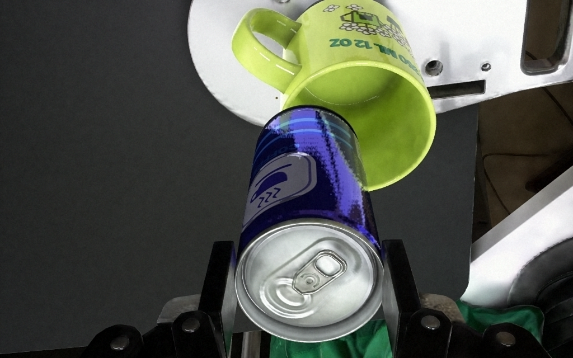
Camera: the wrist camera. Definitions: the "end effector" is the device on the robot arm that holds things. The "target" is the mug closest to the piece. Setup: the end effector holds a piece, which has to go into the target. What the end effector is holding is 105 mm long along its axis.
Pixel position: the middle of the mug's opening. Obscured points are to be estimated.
(356, 132)

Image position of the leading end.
(307, 152)

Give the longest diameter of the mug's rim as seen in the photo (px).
148 px

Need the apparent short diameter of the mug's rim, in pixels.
122 px

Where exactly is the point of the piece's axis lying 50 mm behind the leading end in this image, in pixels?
(308, 204)

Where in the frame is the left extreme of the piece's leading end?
(256, 158)

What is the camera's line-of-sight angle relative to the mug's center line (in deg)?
34°

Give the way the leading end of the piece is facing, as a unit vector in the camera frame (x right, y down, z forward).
[0.03, -0.47, 0.88]

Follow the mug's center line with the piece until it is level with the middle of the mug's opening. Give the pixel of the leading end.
(306, 122)

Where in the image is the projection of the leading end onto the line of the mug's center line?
(361, 163)

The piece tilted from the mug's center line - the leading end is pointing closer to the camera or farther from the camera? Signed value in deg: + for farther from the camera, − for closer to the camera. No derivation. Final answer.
+10

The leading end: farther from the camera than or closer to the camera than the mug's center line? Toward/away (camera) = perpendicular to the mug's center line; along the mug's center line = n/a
Closer

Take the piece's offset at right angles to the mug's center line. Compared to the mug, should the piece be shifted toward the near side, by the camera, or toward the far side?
Toward the far side, 9.6 mm.

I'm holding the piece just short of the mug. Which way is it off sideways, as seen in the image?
Left.

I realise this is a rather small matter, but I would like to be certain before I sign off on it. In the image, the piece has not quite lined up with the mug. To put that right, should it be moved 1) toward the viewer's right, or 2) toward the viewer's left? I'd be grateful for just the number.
1
